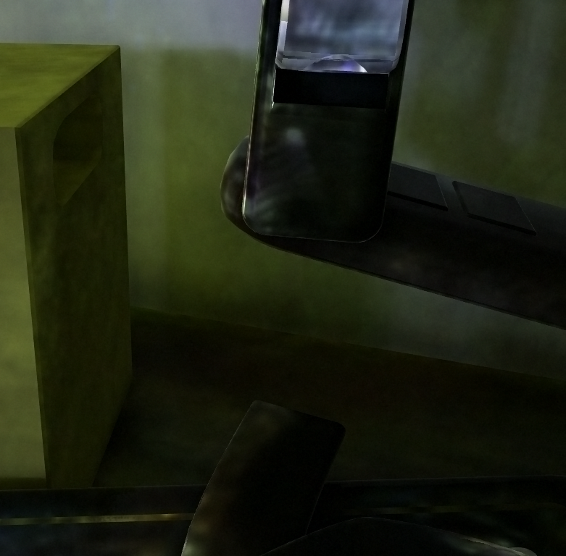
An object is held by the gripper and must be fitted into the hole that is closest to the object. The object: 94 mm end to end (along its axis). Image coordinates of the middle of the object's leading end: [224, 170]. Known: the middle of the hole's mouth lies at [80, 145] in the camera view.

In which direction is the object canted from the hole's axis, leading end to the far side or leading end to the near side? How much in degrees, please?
4 deg to the near side
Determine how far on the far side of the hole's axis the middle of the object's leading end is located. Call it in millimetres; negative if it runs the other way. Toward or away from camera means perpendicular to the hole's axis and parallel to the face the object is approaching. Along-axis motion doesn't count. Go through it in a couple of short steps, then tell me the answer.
Leading end at [224, 170], hole at [80, 145]
Gap along the axis ≈ 29.1 mm
Pushed straight in, it lands at [67, 164]
Its miss has a component of 12.5 px to the near side
Scale that way ≈ 1.4 px/mm
Offset = 12.5 / 1.4 = 8.9 mm
So: -8.9
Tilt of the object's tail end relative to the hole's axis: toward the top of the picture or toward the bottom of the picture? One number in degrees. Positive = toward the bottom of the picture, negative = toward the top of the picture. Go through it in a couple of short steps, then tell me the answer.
Leading end at [224, 170]
50 mm back along its center line: [494, 244]
If it were straight, that would be at [512, 180]
The difference has a component of 65.7 px toward the bottom of the picture
At about 5.71 px/mm, that's 65.7 / 5.71 = 11.5 mm
Its tail end leans asin(11.5 / 50) = 13° that way, so its leading end points toward the top of the picture
So: 13
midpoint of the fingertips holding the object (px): [308, 201]
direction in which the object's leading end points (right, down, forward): [-0.96, -0.27, 0.02]
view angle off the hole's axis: 75 deg
